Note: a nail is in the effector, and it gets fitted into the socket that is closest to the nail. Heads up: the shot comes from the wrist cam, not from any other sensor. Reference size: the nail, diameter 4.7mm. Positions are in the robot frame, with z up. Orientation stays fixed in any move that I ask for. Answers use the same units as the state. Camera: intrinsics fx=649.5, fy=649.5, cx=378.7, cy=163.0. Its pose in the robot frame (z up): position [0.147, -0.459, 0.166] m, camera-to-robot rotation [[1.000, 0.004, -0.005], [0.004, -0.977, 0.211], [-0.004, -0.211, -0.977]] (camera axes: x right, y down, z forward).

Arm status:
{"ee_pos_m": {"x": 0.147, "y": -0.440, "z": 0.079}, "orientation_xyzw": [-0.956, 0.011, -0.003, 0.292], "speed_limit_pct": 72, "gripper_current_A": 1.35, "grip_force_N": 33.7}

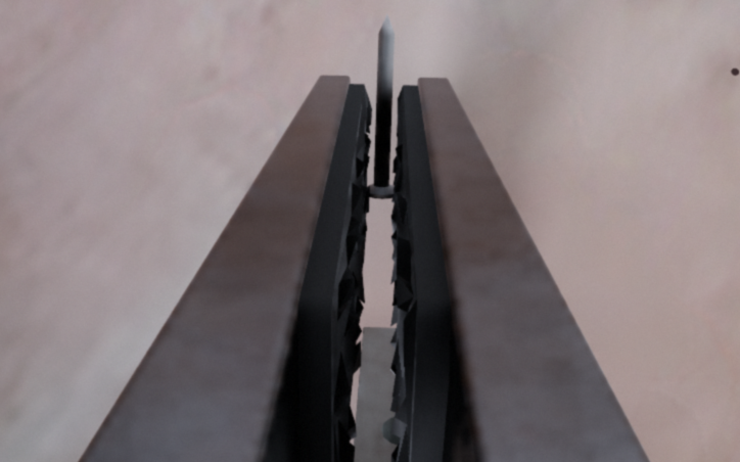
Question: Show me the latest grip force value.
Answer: 33.7 N
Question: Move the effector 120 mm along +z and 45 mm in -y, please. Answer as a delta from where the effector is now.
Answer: {"x": 0.000, "y": -0.045, "z": 0.120}
